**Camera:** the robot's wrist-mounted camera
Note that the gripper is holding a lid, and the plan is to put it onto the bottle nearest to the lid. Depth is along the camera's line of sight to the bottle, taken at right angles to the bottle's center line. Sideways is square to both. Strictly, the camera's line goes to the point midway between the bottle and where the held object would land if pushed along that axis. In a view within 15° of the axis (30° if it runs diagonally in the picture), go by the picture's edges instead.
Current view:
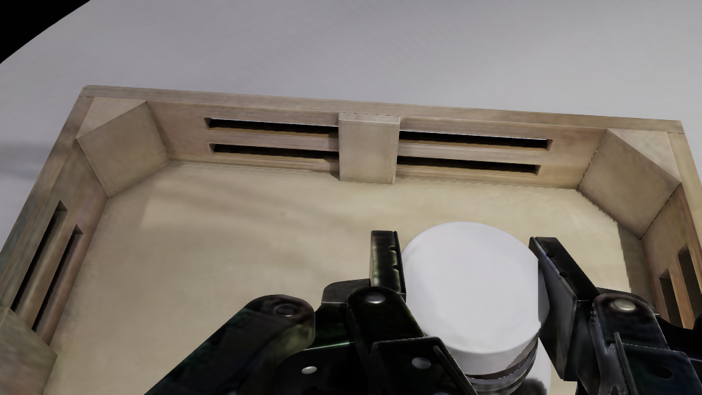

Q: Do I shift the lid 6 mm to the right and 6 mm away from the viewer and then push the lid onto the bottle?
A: Not yet. Tilt the lid's top 4.9° toward the viewer, pivoting on its lower end. Then make that move, and push it straight on.
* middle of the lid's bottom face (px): [465, 304]
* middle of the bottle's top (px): [479, 327]
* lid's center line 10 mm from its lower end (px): [471, 283]
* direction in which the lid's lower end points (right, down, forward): [-0.02, 0.66, 0.75]
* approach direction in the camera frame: [0.00, 0.59, 0.81]
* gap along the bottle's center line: 21 mm
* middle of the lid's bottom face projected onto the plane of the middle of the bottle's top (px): [454, 335]
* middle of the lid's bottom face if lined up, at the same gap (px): [492, 295]
